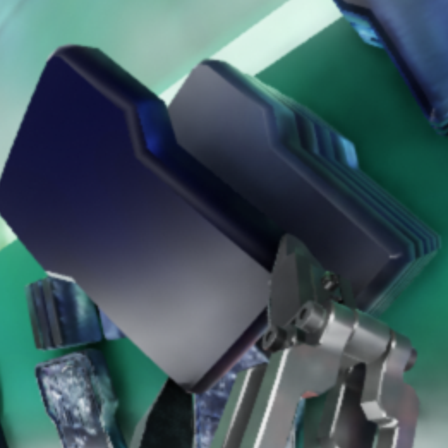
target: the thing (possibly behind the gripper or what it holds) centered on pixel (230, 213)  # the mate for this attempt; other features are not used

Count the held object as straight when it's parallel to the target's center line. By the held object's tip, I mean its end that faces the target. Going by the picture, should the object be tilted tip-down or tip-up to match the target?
tip-down
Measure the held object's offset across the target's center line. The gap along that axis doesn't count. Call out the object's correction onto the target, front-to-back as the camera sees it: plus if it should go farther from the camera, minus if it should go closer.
-30.1 mm
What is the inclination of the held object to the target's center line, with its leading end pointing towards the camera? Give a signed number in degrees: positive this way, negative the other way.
-8
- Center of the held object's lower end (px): (141, 218)
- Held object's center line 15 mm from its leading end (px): (120, 225)
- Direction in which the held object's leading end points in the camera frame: [0.45, -0.02, 0.89]
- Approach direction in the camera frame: [0.57, 0.22, 0.79]
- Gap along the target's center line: 26.1 mm
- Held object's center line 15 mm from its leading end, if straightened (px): (116, 216)
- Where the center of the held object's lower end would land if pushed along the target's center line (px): (178, 220)
